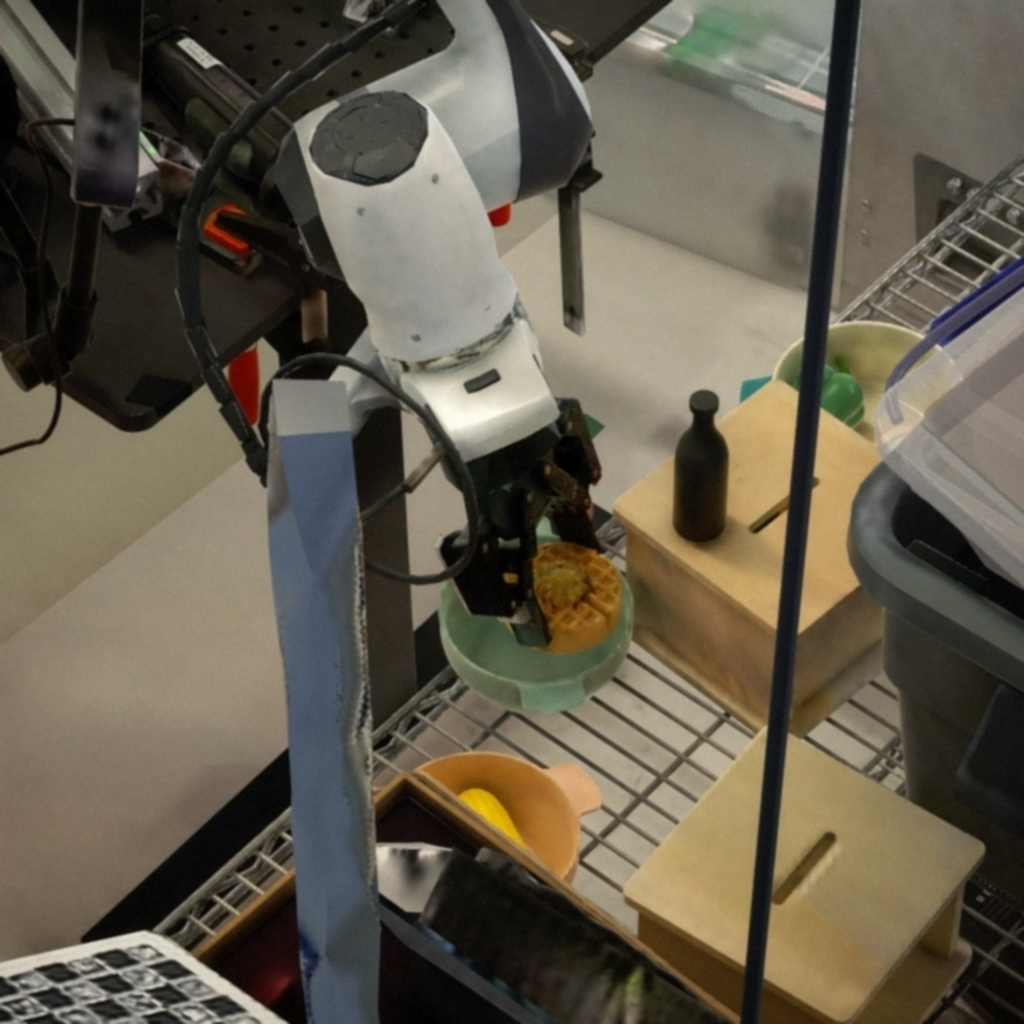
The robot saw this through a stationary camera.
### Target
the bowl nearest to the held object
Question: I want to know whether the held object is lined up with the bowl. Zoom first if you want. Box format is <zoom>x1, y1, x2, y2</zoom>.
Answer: <zoom>380, 420, 820, 860</zoom>
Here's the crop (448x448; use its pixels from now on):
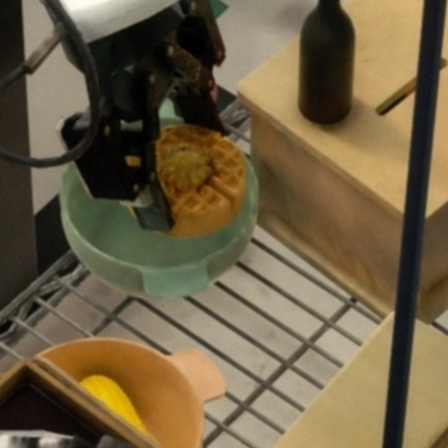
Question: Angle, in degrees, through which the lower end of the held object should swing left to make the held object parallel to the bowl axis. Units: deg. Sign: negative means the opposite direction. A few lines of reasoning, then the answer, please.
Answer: Lower end at x=185, y=192
30 mm back along its center line: x=186, y=159
If it were straight, that would be at x=185, y=159
The difference has a component of 0.7 px right
At about 1.7 px/mm, that's 0.7 / 1.7 = 0.4 mm
Its upper end leans asin(0.4 / 30) = 1° that way, so its lower end points left
Final answer: -1
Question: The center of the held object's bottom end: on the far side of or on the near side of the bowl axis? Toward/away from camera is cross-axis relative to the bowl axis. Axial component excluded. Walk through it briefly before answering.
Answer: Lower end at x=185, y=192, bowl at x=158, y=191
Gap along the axis ≈ 1.9 mm
Pushed straight in, it lands at x=185, y=194
Its miss has a component of 2.5 px to the near side
Scale that way ≈ 1.29 px/mm
Offset = 2.5 / 1.29 = 1.9 mm
Final answer: near side
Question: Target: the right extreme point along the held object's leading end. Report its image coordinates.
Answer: x=245, y=193
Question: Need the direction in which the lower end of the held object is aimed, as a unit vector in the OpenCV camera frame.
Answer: [-0.01, 0.66, 0.75]
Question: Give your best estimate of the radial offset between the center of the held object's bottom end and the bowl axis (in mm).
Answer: 15.8
